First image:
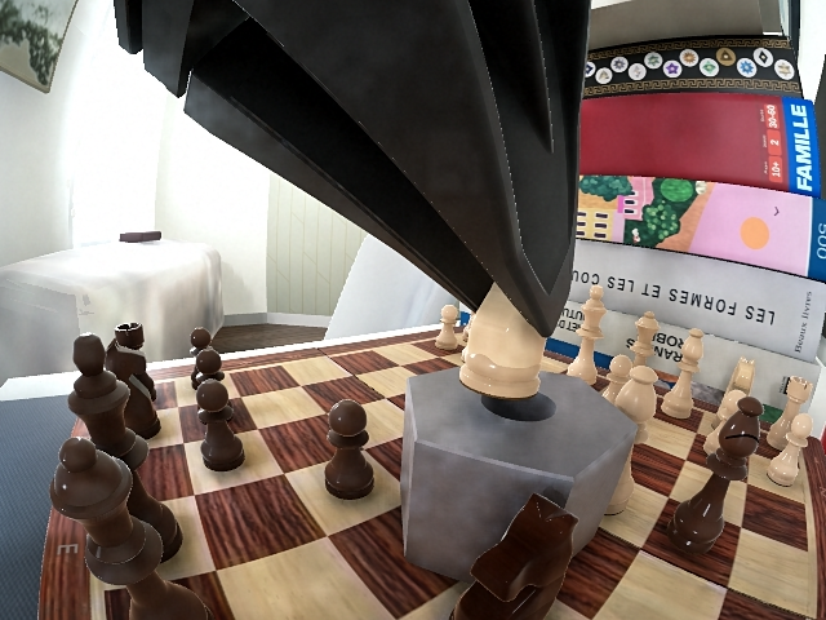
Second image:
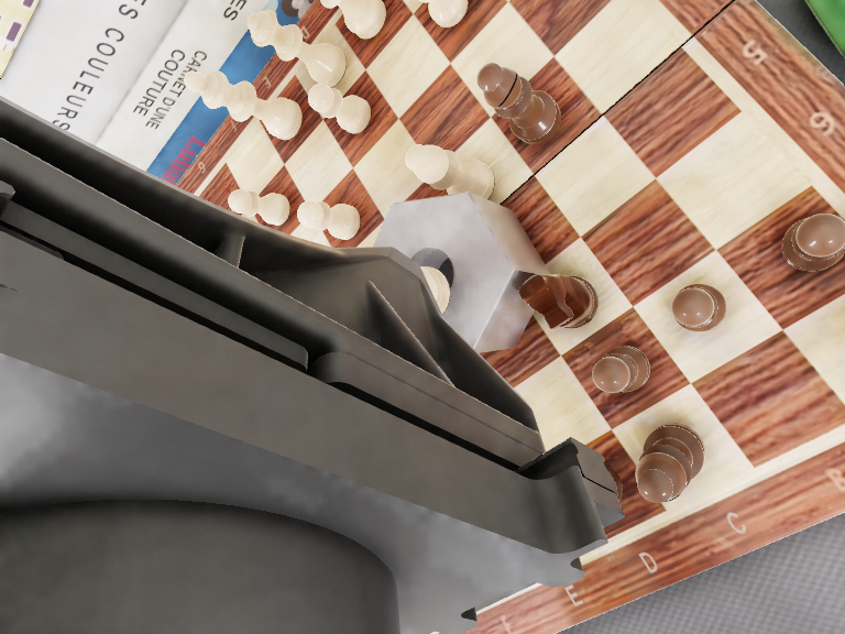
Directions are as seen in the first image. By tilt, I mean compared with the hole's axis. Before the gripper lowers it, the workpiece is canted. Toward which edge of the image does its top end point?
Right

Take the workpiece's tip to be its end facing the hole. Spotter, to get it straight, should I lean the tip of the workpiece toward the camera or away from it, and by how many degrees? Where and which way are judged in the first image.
Away from the camera, 4.6°

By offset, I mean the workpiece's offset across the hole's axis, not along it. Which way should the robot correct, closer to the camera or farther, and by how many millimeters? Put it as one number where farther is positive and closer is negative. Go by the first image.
+4.9 mm

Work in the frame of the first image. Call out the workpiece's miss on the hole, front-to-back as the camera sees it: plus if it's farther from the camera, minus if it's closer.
-4.9 mm

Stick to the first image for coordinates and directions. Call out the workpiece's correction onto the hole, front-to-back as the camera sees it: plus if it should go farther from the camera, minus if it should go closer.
+4.9 mm

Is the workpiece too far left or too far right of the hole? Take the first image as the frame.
left

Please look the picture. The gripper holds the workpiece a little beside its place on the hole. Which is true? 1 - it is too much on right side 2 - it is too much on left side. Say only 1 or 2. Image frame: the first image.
2

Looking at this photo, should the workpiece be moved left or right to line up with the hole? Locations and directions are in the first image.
It should be moved right.
